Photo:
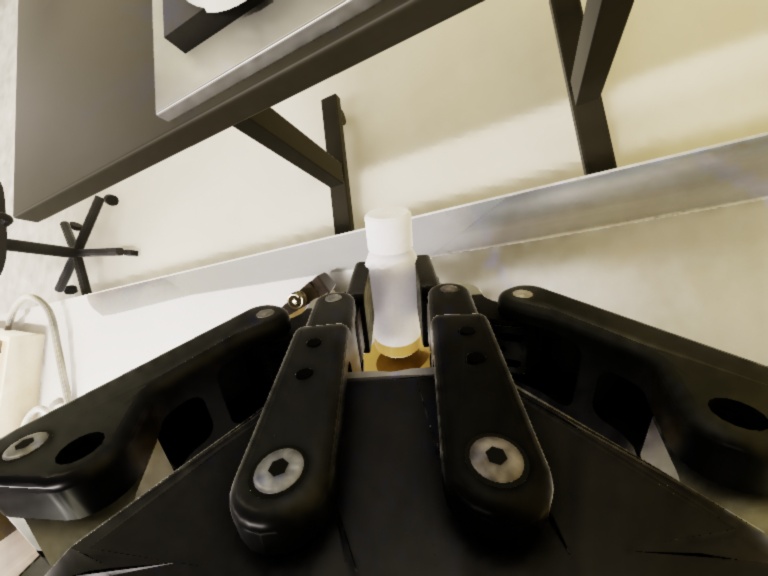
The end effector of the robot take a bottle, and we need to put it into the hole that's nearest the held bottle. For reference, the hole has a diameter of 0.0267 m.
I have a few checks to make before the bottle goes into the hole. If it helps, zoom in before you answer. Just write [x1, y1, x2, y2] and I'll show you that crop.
[210, 170, 470, 430]
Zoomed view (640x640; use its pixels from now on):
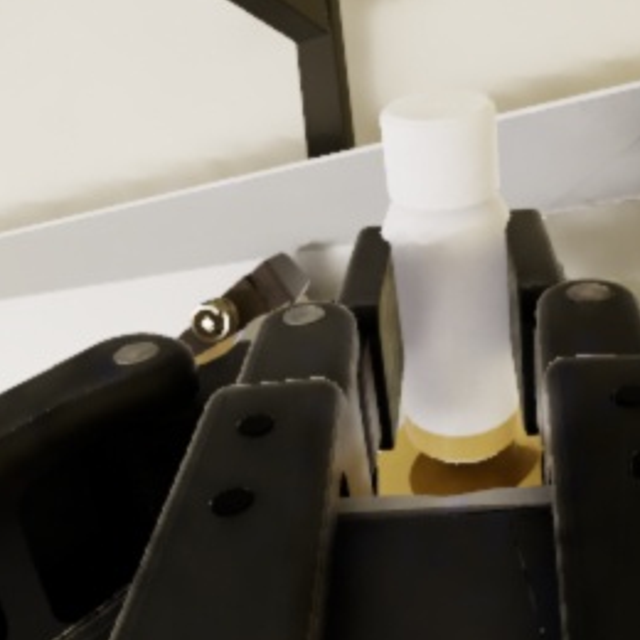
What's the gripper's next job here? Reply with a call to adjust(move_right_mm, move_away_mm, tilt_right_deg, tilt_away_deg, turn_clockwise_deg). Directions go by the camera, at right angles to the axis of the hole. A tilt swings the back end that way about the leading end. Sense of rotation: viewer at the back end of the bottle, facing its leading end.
adjust(-0.2, 0.0, -14, 7, 0)
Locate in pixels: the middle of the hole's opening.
x=474, y=459
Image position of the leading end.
x=463, y=430
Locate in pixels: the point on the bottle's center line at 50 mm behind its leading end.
x=443, y=185
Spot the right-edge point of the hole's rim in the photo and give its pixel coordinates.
x=538, y=433
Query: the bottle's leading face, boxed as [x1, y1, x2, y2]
[409, 397, 518, 468]
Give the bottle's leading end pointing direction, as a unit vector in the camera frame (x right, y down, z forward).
[0.09, 0.87, 0.49]
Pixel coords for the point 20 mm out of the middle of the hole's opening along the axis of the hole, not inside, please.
x=439, y=376
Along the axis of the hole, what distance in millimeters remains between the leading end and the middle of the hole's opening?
7.0 mm
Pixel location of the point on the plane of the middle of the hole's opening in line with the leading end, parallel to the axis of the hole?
x=475, y=459
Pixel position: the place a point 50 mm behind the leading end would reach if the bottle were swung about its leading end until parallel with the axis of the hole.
x=366, y=193
